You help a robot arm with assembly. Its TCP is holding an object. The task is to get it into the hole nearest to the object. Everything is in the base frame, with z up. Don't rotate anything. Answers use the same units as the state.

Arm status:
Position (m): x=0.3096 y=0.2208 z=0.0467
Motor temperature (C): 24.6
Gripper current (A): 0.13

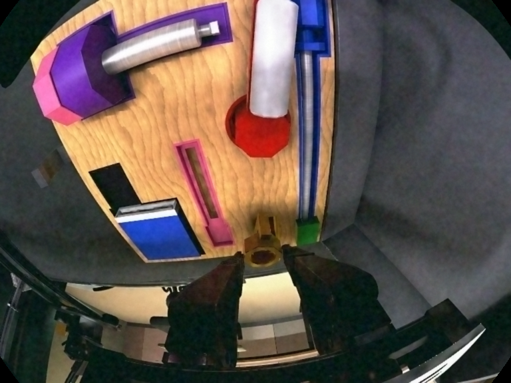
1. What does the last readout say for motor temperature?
24.6 C

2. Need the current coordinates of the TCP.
x=0.3096 y=0.2208 z=0.0467
